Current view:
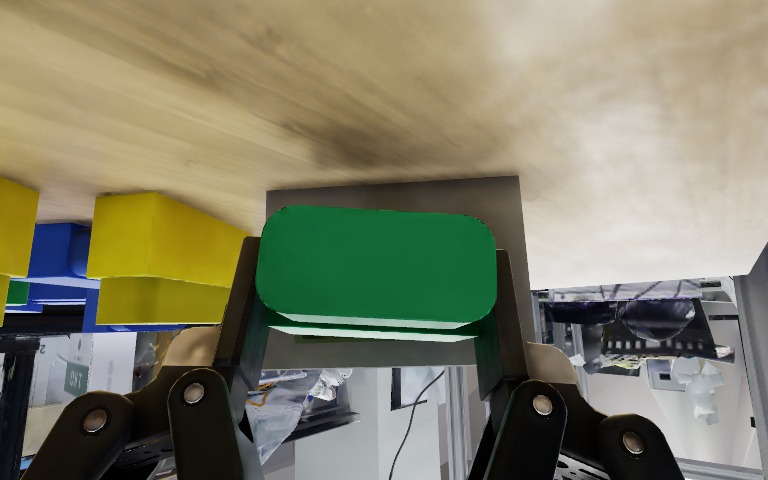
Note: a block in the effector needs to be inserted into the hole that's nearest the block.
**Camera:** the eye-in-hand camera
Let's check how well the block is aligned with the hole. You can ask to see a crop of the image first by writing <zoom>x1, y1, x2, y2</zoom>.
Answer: <zoom>170, 160, 490, 480</zoom>
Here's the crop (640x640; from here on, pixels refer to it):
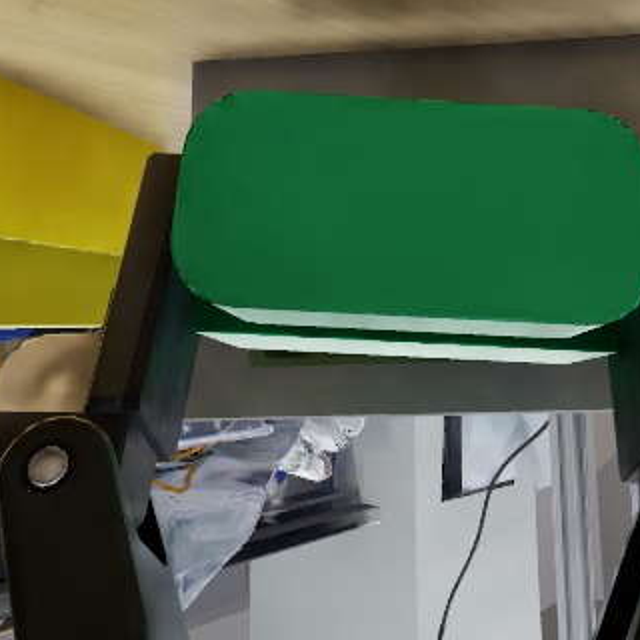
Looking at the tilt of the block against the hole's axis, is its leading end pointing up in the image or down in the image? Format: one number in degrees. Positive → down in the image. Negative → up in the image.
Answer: 5
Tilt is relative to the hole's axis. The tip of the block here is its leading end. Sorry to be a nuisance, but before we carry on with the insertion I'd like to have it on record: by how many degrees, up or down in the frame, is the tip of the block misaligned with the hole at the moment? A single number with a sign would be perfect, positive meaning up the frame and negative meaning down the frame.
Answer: -5°
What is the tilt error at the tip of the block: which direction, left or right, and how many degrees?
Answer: Left, 8°
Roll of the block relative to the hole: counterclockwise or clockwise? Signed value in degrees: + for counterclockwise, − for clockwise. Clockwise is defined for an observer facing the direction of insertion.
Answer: -4
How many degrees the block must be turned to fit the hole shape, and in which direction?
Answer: 4° counterclockwise
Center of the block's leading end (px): (408, 273)
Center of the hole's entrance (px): (412, 276)
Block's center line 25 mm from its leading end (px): (411, 250)
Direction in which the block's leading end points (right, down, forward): [-0.04, 0.29, 0.96]
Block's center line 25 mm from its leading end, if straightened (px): (390, 264)
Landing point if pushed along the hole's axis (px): (415, 277)
